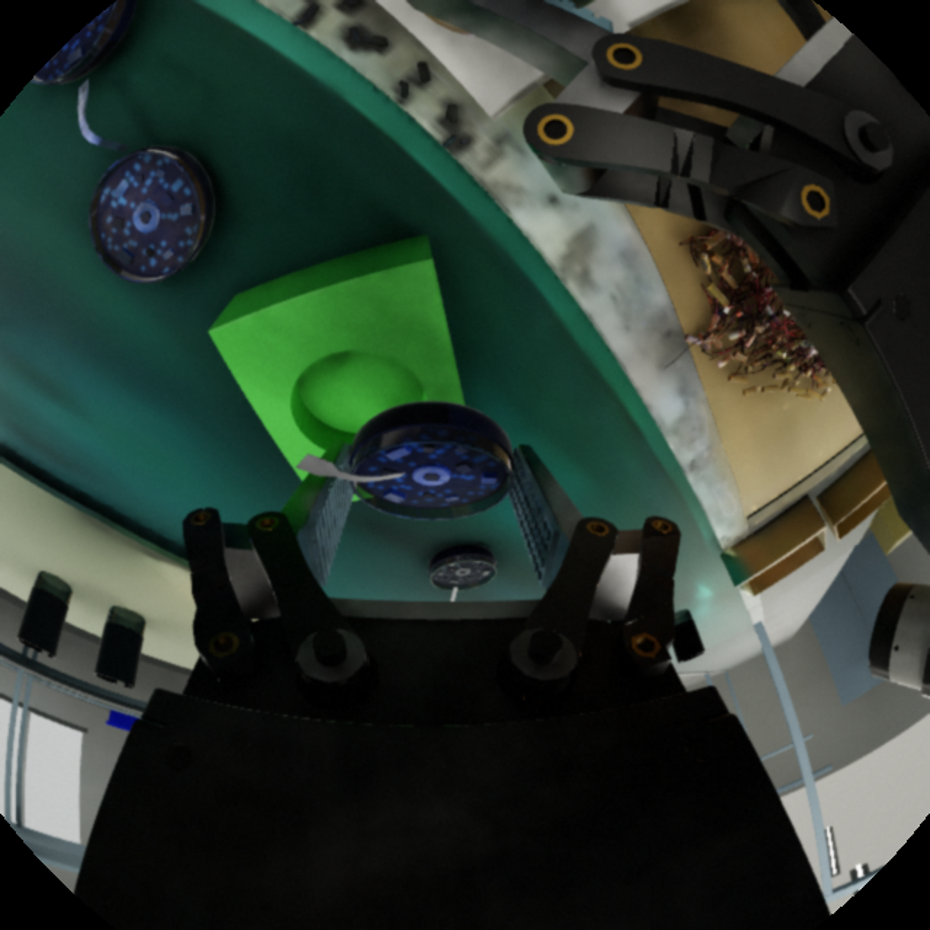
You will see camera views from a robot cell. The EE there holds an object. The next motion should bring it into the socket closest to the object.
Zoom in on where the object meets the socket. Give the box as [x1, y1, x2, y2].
[160, 230, 630, 700]
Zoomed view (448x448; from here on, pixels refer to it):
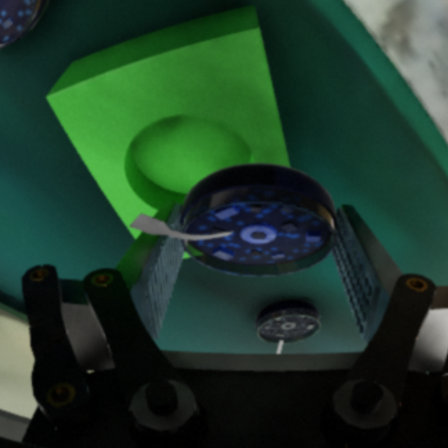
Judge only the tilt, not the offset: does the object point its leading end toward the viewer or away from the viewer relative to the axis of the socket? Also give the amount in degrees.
12° toward
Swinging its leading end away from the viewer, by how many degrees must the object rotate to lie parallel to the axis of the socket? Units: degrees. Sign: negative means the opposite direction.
+12
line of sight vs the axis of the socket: 40°
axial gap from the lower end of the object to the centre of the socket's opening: 32.3 mm
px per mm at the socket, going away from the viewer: 1.5
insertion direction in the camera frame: [-0.13, -0.73, 0.67]
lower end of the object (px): (258,204)
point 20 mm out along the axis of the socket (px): (186,198)
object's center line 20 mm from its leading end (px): (258,245)
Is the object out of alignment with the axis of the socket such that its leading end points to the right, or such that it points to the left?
right
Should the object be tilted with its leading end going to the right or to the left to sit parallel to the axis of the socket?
left
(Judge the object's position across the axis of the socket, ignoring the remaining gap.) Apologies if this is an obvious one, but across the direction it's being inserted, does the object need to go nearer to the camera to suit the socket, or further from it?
further
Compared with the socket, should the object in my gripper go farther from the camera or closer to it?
It should go farther from the camera.
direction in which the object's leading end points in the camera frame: [-0.03, -0.85, 0.52]
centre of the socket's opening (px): (188,171)
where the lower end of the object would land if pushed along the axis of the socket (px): (254,159)
